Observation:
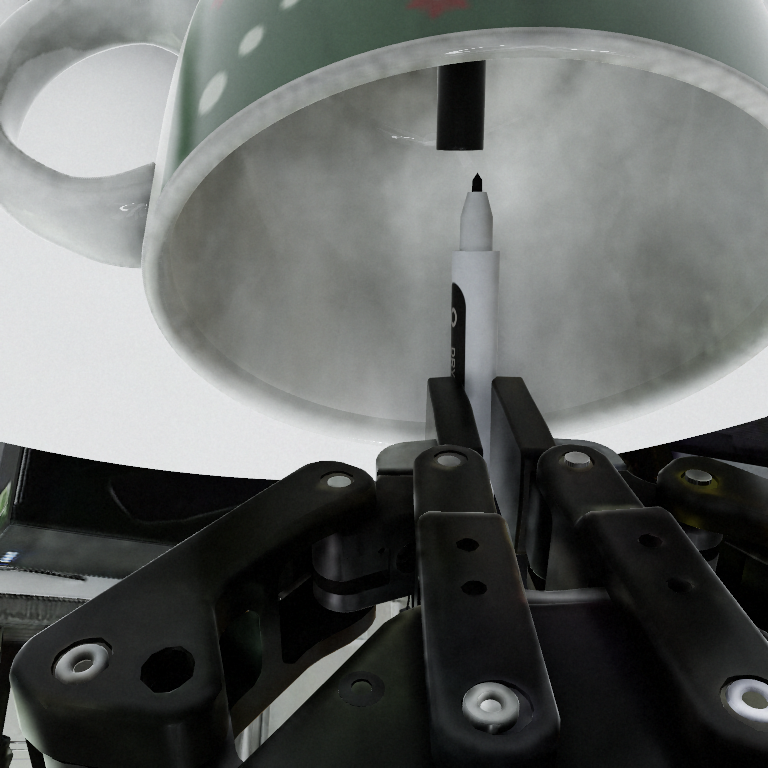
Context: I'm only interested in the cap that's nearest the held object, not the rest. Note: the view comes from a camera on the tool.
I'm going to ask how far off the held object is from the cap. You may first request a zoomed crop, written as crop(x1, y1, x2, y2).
crop(400, 110, 620, 330)
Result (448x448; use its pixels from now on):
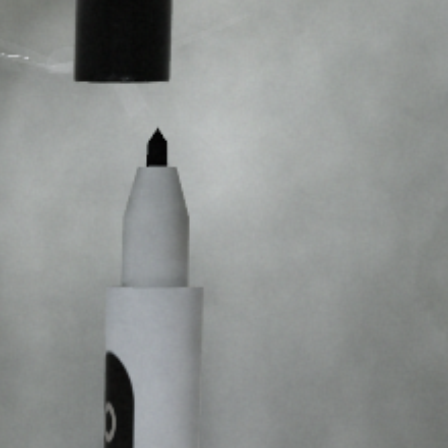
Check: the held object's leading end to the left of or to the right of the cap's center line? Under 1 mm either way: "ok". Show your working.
Leading end at (157, 127), cap at (121, 82)
Gap along the axis ≈ 4.5 mm
Pushed straight in, it lands at (159, 80)
Its miss has a component of 37.3 px right
Scale that way ≈ 9.76 px/mm
Offset = 37.3 / 9.76 = 3.8 mm
Final answer: right
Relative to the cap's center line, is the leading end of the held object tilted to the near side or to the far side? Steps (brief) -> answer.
Leading end at (157, 127)
30 mm back along its center line: (151, 422)
If it were straight, that would be at (148, 418)
The difference has a component of 4.2 px to the near side
At about 1.74 px/mm, that's 4.2 / 1.74 = 2.4 mm
Its rear end leans asin(2.4 / 30) = 5° that way, so its leading end points to the far side
Final answer: far side
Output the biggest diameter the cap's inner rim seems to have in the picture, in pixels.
70
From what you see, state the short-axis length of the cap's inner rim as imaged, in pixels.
2
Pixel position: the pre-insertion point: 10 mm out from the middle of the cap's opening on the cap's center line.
(119, 179)
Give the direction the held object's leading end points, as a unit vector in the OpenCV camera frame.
[0.00, -0.98, -0.19]
